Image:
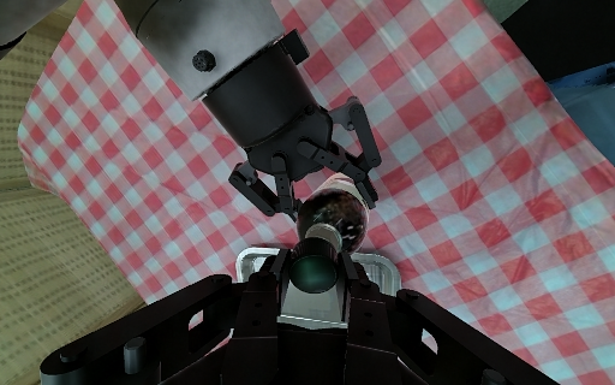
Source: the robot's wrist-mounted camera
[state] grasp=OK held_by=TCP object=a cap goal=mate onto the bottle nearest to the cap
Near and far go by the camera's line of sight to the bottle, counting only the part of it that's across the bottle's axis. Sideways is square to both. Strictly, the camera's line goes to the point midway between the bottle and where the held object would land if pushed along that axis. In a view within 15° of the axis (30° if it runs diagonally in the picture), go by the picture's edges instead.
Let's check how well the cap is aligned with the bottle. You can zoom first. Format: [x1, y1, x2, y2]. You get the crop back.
[250, 180, 380, 310]
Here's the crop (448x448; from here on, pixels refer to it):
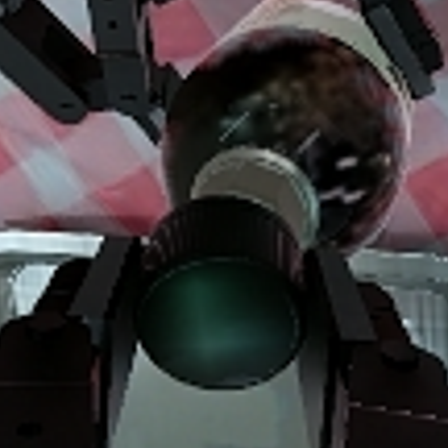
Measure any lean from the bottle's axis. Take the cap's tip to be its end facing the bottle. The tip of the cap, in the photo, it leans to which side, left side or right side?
left
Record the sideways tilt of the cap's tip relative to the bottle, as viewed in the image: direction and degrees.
Left, 14°
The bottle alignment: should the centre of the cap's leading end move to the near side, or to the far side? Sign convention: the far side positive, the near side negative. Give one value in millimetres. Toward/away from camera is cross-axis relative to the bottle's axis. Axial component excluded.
3.4
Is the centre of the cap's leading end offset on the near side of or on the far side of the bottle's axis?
Near side
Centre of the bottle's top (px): (238, 240)
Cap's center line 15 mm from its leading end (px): (220, 318)
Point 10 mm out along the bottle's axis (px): (228, 263)
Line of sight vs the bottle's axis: 29°
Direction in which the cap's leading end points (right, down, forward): [0.06, -0.37, 0.93]
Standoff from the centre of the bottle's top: 16.8 mm
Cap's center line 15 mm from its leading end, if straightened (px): (202, 305)
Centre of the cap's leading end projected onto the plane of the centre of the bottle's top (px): (241, 225)
